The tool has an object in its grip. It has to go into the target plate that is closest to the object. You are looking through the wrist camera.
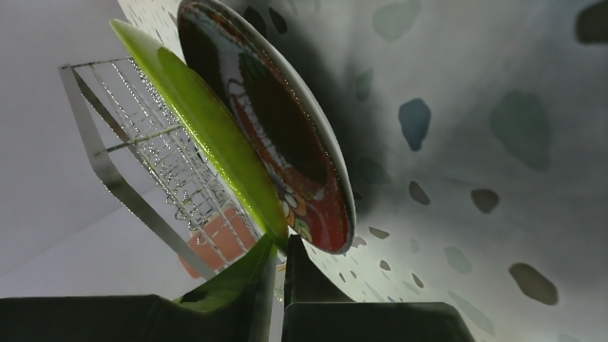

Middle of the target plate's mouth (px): (255, 147)
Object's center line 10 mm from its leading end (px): (219, 146)
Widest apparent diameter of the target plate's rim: 285 px
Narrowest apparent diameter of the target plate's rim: 80 px
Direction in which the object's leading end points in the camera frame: [0.77, -0.58, 0.26]
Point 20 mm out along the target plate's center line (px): (227, 165)
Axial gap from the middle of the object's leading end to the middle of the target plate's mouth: 6.2 mm
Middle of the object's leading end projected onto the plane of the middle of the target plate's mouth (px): (241, 132)

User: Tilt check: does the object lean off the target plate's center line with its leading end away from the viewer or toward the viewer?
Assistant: Toward

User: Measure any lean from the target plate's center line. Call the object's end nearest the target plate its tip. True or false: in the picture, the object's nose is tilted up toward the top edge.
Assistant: True

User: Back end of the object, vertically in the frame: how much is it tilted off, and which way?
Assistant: 3°, down

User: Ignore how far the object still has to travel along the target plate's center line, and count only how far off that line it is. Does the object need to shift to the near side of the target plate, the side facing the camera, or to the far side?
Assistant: near

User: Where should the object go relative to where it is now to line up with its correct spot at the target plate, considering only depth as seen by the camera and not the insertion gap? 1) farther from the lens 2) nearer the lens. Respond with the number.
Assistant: 2
